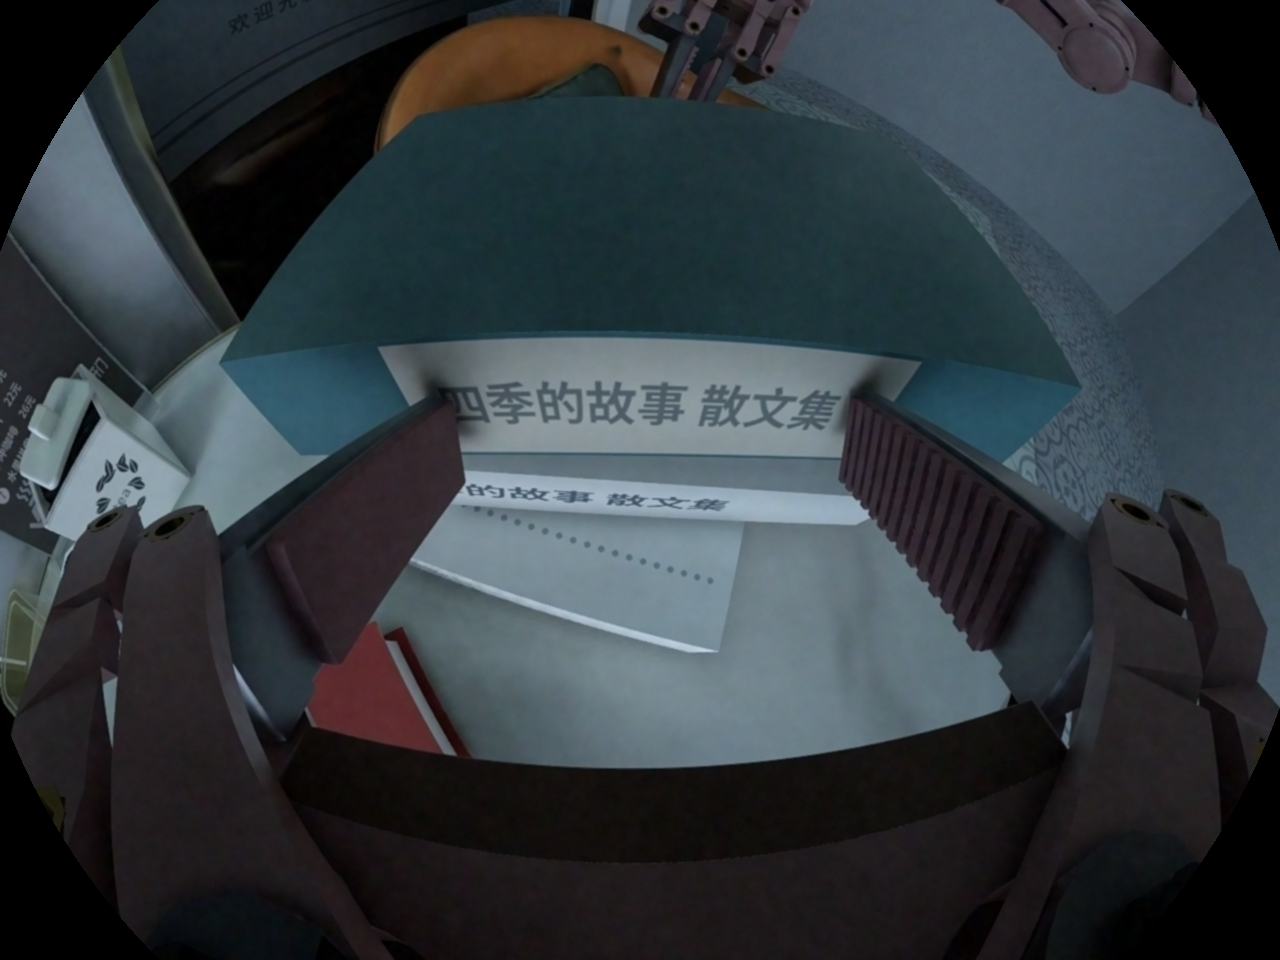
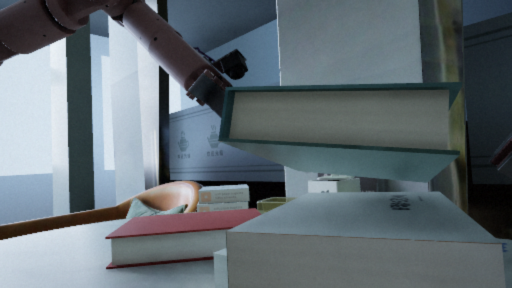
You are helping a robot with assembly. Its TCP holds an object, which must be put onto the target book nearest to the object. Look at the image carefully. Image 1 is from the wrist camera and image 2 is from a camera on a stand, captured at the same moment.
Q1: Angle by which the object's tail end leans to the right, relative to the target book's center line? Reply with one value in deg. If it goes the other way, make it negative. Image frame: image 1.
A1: -10
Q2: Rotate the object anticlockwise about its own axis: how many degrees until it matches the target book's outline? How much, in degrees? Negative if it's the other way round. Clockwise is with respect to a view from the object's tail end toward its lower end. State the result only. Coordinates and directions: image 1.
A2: +1
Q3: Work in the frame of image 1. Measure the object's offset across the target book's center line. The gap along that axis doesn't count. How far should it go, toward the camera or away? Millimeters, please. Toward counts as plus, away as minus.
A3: -11.7 mm
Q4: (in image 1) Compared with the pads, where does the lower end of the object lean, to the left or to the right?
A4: left
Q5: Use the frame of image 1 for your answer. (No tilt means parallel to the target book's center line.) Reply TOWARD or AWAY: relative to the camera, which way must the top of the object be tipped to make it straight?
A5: TOWARD
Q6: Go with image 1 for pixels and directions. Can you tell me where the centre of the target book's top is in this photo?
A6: (645, 312)
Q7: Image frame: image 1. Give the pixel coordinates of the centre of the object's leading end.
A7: (662, 269)
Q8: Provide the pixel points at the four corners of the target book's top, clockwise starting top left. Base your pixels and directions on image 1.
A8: (425, 192), (836, 251), (906, 500), (324, 461)
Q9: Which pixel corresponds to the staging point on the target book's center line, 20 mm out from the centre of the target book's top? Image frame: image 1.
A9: (655, 280)
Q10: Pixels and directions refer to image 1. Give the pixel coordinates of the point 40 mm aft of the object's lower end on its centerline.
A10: (672, 167)
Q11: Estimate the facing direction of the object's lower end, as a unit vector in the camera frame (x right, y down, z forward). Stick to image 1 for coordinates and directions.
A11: [-0.04, 0.47, 0.88]
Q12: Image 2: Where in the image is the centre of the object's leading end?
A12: (345, 166)
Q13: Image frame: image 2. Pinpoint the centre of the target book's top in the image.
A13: (360, 206)
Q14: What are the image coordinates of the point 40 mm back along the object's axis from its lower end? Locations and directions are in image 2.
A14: (348, 125)
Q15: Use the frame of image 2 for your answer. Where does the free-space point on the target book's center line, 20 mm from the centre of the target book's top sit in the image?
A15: (359, 184)
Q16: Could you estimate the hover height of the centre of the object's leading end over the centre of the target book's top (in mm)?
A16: 36.7 mm
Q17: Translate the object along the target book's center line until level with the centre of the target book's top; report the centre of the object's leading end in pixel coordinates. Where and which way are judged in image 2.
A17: (347, 205)
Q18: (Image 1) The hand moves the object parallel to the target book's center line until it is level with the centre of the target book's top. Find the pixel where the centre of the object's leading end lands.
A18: (642, 332)
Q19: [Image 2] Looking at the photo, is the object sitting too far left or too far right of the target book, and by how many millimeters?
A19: Too far left, 11.4 mm
